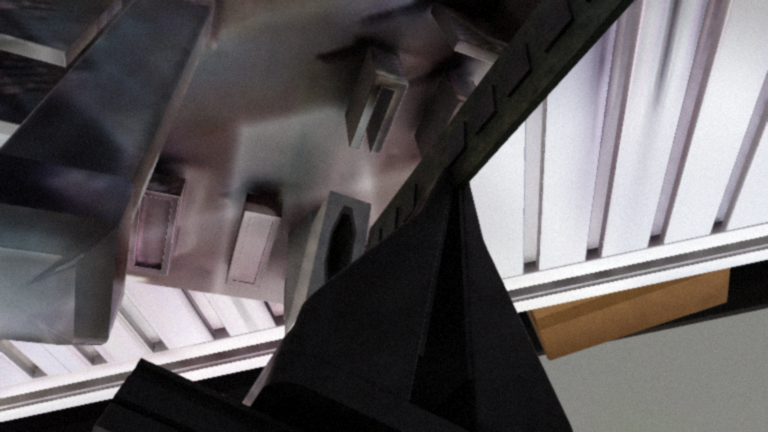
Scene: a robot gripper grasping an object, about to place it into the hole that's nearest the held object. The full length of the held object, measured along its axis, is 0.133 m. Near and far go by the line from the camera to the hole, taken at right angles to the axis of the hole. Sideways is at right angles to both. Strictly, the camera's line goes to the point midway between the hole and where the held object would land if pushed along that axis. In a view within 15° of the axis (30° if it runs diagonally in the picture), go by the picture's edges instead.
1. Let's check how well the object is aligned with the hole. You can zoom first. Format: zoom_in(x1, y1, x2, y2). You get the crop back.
zoom_in(280, 52, 660, 432)
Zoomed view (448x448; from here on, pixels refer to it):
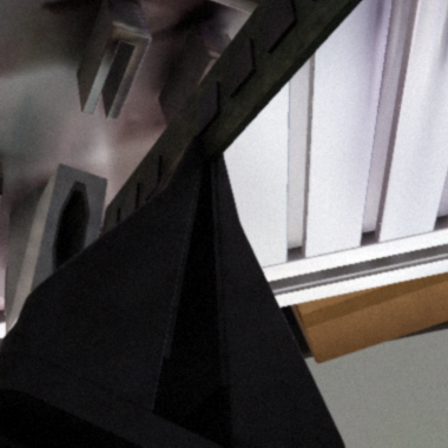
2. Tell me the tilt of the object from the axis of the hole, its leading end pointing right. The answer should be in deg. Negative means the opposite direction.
-1
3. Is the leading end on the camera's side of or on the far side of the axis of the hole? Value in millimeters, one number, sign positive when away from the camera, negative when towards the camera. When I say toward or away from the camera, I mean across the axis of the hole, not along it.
-6.8
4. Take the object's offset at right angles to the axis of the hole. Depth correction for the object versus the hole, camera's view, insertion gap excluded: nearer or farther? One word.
farther
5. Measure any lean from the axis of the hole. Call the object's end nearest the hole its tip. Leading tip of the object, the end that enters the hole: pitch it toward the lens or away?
Away
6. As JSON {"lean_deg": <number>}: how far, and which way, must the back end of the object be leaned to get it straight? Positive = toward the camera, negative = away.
{"lean_deg": 4}
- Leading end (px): (102, 247)
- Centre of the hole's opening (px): (71, 232)
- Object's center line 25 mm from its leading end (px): (135, 206)
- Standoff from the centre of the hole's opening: 14.2 mm
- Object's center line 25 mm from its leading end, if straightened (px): (132, 209)
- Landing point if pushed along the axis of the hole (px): (88, 265)
